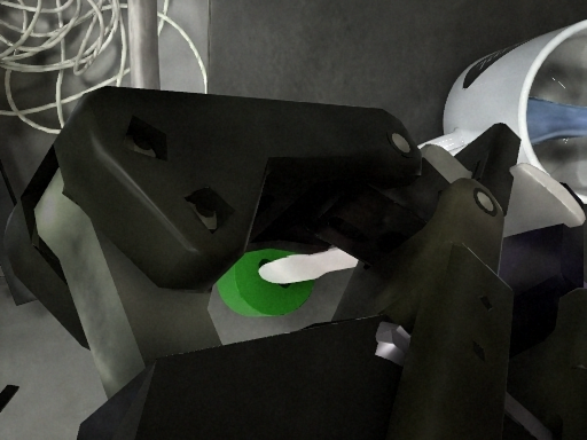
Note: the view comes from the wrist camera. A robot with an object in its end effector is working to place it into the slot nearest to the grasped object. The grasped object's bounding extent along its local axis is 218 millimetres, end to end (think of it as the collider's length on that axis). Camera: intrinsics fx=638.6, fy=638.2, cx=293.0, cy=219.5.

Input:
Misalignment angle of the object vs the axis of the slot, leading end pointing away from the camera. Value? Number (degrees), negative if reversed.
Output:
0
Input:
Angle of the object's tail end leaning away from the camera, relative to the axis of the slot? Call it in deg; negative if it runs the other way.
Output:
0
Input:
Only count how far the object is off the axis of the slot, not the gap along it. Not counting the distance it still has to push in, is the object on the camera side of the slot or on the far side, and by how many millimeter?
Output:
On the camera side, 8 mm.
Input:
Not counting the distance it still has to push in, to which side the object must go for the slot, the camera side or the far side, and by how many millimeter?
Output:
To the far side, 8 mm.
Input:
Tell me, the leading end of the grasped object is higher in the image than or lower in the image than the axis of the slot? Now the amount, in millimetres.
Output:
0 mm
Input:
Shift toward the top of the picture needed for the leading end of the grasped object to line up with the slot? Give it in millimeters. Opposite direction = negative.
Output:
0
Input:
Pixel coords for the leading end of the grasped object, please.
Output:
(263,276)
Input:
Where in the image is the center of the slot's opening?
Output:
(275,272)
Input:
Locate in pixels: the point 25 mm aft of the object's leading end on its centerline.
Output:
(277,272)
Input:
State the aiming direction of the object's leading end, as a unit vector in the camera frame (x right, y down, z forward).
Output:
[-0.31, 0.16, 0.94]
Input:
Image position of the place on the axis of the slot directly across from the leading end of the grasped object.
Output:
(276,272)
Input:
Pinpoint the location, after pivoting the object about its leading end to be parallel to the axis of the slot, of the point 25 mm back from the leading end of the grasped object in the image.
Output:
(277,273)
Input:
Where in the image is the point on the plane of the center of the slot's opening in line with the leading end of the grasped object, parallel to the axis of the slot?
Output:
(262,277)
